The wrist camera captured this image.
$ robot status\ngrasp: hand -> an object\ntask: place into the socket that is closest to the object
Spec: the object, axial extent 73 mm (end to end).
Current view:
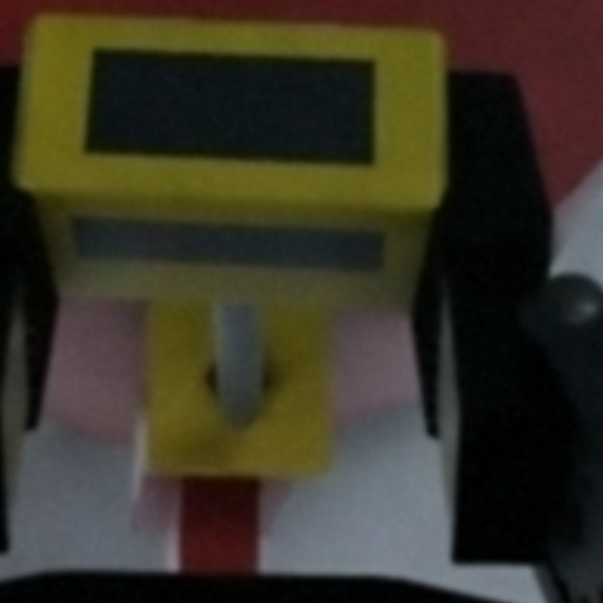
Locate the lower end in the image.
[241, 422]
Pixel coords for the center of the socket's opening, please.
[239, 376]
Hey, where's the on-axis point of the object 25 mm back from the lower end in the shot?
[238, 336]
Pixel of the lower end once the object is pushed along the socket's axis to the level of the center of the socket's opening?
[240, 426]
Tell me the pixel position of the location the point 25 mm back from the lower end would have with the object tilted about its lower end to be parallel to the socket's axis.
[262, 357]
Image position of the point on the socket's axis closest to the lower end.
[240, 371]
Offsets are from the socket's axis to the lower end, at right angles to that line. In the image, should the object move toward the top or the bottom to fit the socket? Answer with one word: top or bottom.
top
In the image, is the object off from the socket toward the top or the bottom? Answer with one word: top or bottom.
bottom
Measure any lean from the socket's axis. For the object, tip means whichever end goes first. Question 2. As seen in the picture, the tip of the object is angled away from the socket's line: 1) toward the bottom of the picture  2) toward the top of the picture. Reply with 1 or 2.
1
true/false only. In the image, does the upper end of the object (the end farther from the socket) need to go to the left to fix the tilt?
false
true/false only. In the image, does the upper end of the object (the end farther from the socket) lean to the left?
true
